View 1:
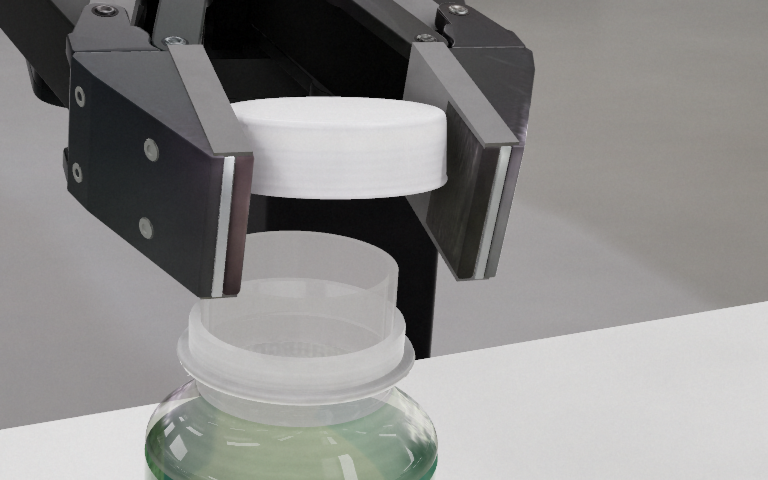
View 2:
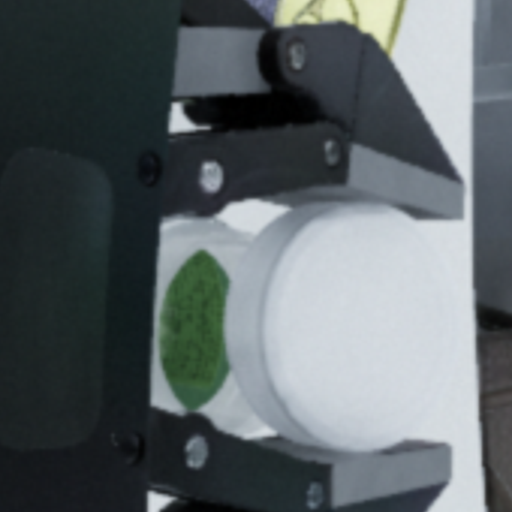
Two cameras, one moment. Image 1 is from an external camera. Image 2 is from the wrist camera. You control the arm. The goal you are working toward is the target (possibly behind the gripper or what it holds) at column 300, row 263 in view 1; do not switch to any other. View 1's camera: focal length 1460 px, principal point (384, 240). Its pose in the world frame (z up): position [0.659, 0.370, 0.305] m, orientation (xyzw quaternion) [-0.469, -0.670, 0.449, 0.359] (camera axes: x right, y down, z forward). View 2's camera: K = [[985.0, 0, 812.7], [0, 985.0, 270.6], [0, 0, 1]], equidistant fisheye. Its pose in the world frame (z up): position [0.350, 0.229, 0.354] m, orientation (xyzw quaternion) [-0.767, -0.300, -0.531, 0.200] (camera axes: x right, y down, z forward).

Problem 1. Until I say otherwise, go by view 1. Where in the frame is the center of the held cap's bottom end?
(331, 178)
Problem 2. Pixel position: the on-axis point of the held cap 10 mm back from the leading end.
(331, 119)
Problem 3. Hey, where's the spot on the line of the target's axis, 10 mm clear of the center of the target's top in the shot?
(302, 210)
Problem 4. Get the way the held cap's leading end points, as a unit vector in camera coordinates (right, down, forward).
[-0.01, 0.98, 0.20]
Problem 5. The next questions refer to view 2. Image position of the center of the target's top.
(234, 334)
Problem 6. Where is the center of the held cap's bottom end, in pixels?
(329, 324)
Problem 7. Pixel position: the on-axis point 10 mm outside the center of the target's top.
(269, 337)
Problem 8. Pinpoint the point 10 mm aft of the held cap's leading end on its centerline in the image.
(363, 327)
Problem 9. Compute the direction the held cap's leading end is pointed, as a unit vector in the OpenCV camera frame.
[-0.87, 0.00, 0.49]
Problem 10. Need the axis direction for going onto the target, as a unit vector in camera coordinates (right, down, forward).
[-0.93, -0.01, 0.36]
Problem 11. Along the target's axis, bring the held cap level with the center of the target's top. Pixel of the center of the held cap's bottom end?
(265, 320)
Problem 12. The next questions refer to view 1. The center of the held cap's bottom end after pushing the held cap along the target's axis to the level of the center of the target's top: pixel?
(326, 276)
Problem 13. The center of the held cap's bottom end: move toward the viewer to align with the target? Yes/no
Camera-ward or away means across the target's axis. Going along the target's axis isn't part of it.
No
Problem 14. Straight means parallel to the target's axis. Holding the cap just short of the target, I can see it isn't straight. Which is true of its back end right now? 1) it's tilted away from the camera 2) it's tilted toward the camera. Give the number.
1
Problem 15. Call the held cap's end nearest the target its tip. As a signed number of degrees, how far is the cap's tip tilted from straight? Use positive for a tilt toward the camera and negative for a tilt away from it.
+8°
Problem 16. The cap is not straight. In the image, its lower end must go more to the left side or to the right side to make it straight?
left
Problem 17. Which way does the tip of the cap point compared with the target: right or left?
Right
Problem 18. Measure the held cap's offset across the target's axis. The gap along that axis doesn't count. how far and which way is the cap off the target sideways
4.6 mm right
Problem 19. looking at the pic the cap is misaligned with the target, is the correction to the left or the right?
to the left
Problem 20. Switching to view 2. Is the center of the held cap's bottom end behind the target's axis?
Yes
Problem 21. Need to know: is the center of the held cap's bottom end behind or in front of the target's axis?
Behind
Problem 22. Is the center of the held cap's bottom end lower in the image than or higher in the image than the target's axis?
Higher
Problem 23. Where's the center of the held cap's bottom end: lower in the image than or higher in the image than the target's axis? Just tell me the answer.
Higher
